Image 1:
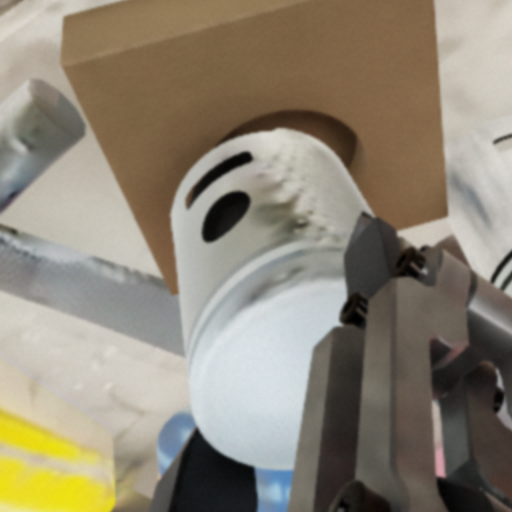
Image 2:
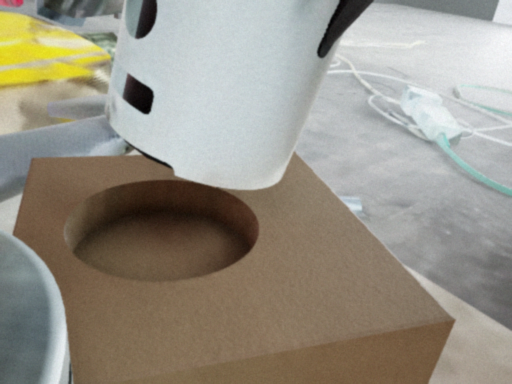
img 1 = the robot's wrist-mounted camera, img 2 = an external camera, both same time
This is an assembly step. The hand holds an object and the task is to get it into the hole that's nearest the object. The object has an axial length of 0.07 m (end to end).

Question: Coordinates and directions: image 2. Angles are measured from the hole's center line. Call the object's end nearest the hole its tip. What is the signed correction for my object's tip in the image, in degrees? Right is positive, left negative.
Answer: 12°

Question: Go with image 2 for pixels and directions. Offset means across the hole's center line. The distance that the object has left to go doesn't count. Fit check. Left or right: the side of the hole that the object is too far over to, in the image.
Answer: Right

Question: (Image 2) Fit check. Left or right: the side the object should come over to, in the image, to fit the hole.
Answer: Left

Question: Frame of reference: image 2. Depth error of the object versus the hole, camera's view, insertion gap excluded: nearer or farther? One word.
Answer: farther

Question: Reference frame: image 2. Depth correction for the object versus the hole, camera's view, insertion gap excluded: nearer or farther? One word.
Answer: nearer

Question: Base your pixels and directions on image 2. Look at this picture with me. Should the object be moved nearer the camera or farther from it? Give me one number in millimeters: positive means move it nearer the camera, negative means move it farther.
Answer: +11.0 mm
